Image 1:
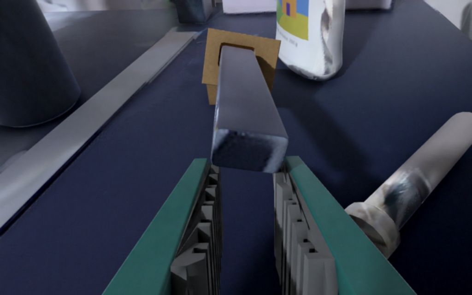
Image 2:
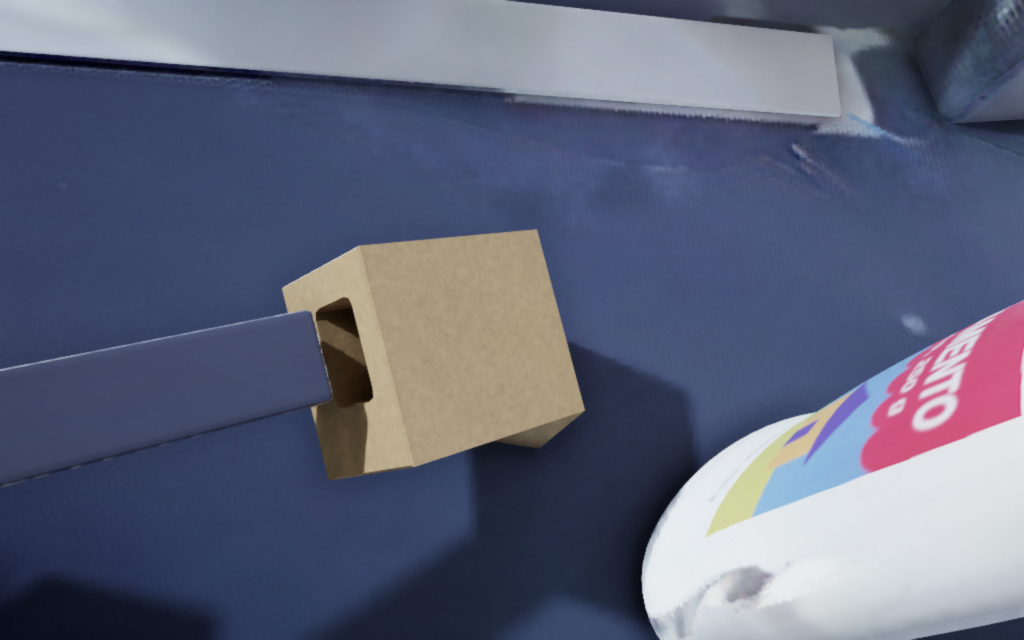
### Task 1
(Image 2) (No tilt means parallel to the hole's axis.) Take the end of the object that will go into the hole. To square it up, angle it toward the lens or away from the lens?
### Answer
Away from the lens
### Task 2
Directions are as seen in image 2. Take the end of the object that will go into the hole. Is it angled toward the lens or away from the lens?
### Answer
Toward the lens
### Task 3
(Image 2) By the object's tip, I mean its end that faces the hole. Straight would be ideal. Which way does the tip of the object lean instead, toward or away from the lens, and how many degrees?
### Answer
Toward the lens, 13°
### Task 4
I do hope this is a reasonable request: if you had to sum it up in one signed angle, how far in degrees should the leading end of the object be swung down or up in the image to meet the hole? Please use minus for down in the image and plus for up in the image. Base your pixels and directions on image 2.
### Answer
-2°
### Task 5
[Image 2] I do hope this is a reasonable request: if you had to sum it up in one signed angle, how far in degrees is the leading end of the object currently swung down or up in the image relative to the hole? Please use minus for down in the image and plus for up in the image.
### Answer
+2°
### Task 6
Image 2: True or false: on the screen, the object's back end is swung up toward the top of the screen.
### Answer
False
